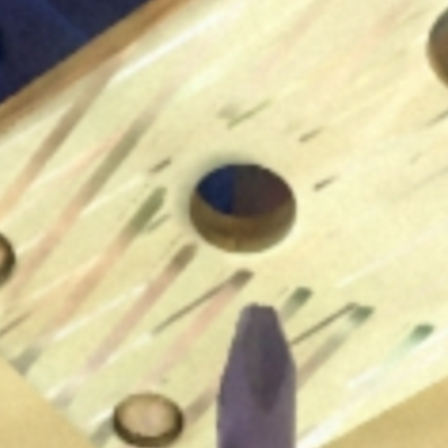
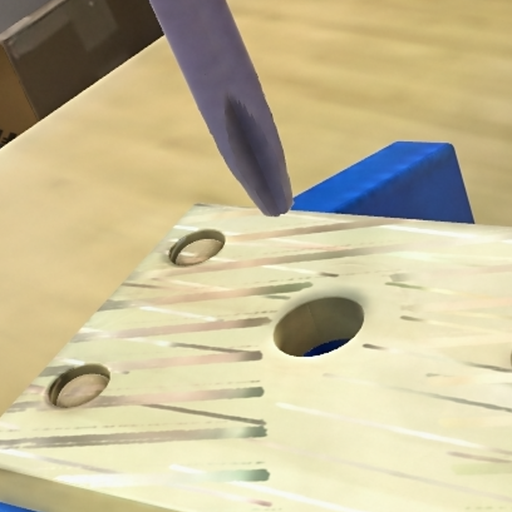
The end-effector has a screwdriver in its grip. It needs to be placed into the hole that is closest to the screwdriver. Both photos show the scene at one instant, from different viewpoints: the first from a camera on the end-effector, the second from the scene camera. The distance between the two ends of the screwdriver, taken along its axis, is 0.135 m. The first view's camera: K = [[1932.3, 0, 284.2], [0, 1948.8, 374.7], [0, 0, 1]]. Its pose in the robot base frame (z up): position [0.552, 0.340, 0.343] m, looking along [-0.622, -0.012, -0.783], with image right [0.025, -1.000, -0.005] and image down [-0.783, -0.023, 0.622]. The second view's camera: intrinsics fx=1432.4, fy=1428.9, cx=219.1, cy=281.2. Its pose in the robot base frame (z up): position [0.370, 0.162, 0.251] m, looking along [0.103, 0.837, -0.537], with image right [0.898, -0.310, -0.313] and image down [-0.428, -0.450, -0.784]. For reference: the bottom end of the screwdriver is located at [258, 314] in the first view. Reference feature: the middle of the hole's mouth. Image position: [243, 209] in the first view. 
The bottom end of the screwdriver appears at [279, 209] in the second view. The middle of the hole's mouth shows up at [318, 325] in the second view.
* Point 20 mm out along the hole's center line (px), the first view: [240, 296]
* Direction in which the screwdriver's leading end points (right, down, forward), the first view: [0.00, -0.67, 0.74]
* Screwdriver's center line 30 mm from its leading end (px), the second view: [203, 36]
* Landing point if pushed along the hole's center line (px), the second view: [323, 332]
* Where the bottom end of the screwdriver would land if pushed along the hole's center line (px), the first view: [261, 210]
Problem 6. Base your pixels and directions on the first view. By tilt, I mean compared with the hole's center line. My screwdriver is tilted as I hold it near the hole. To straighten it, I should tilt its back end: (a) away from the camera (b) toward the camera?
b
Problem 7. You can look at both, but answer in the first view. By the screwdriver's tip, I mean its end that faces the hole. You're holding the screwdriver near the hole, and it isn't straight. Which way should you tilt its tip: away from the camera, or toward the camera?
away
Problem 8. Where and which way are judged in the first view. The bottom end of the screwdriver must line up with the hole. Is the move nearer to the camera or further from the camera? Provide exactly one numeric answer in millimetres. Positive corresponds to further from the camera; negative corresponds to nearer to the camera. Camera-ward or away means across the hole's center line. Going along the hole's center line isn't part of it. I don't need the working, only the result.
0.0
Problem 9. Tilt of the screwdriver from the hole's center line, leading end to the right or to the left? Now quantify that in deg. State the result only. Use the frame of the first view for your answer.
0°
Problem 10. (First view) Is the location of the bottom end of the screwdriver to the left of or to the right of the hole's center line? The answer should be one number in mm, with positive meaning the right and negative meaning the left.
2.4
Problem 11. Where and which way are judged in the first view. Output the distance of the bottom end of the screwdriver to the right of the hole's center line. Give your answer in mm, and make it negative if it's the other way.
2.4
